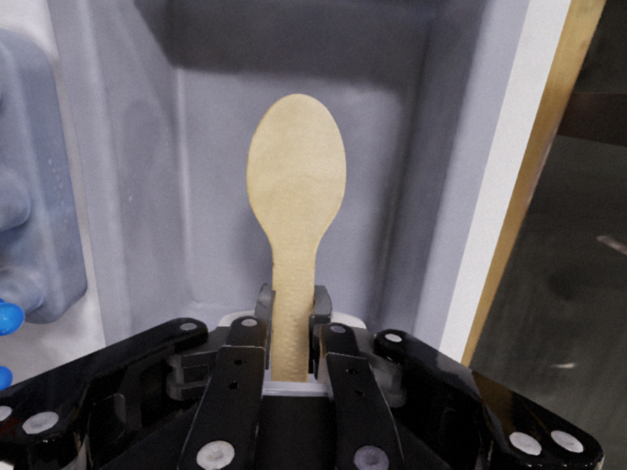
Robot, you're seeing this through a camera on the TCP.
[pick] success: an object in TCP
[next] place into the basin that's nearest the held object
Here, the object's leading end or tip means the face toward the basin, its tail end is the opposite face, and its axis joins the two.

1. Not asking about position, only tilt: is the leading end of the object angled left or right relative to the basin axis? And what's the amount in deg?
left, 2°

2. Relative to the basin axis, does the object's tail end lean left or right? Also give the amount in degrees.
right, 2°

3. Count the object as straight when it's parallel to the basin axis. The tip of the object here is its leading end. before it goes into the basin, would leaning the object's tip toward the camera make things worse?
no

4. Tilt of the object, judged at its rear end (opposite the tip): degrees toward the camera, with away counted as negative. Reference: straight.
11°

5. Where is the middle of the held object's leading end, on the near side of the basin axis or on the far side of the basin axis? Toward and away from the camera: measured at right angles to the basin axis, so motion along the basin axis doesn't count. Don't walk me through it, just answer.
far side

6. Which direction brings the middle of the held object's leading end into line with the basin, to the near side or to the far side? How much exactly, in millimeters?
near side, 21.7 mm
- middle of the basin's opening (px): x=273, y=212
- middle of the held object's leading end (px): x=297, y=284
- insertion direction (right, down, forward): [0.05, -0.37, 0.93]
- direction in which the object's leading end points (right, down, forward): [-0.04, -0.20, 0.98]
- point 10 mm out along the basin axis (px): x=269, y=219
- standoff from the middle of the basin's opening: 20.2 mm
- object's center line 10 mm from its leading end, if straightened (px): x=294, y=295
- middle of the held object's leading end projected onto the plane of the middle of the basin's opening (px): x=300, y=264
